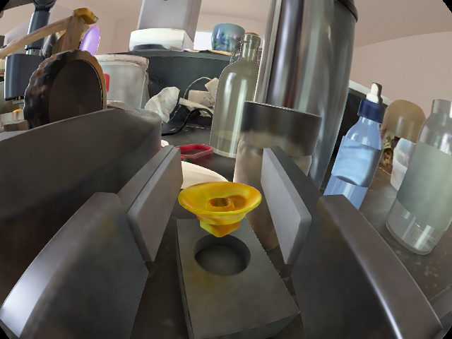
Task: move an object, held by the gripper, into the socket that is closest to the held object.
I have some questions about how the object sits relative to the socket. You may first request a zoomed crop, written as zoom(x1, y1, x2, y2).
zoom(160, 160, 280, 280)
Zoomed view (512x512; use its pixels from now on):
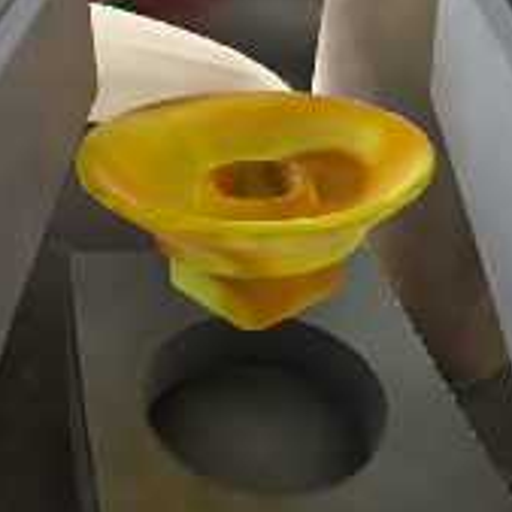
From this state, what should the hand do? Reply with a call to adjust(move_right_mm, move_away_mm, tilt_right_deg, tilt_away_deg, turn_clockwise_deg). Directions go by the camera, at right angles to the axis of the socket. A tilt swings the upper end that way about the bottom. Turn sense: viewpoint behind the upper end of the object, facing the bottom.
adjust(3.4, -3.4, 9, -7, 0)
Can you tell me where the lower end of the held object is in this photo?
(256, 284)
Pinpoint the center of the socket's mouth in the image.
(266, 395)
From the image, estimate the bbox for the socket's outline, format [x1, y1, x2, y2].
[140, 313, 388, 495]
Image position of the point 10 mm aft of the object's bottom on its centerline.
(255, 205)
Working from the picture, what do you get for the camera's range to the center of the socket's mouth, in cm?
9.9 cm
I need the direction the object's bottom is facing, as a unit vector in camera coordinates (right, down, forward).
[-0.01, 0.97, 0.25]
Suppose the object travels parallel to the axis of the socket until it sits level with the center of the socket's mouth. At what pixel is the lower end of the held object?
(241, 370)
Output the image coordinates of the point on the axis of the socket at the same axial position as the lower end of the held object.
(283, 309)
